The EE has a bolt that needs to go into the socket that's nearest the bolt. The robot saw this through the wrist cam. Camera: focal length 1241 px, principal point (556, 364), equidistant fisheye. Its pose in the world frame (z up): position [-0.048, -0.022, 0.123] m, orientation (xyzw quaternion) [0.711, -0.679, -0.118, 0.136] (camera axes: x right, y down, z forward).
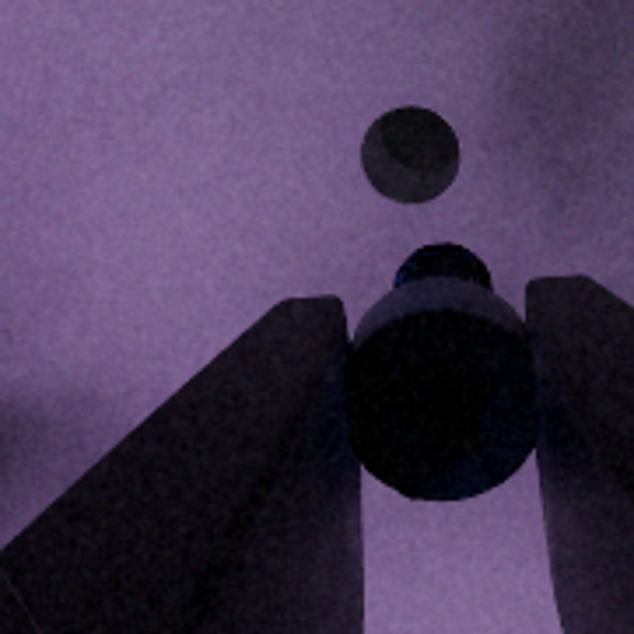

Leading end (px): (443, 289)
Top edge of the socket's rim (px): (409, 106)
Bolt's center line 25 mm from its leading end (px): (437, 388)
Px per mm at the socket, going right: 10.9
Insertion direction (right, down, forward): [-0.02, -0.35, 0.94]
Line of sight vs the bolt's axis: 15 degrees
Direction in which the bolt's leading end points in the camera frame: [-0.07, -0.31, 0.95]
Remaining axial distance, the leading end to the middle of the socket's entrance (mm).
Unclear when looking along the axis: about 7 to 20 mm. A look from the side would help.
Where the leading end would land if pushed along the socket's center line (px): (453, 248)
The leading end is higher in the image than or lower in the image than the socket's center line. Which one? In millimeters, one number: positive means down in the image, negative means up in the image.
9
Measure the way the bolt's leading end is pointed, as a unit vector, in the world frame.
[-0.05, 0.06, -1.00]
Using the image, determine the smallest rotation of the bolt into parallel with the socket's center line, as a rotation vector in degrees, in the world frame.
[-3, -3, 0]
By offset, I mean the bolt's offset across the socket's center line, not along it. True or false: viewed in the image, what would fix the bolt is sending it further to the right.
False
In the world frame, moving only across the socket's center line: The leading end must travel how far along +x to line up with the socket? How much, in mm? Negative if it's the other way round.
9
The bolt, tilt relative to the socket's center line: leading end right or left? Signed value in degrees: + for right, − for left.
-3
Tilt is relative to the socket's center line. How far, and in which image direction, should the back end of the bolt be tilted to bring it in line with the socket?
3° to the left
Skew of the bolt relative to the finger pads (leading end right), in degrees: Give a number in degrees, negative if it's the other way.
1
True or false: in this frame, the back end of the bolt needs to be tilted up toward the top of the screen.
False
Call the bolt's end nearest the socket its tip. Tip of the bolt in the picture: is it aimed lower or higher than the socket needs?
lower
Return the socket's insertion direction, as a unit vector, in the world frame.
[0.00, 0.00, -1.00]
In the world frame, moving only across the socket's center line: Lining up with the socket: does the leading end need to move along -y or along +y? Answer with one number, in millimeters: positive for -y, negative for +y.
-4
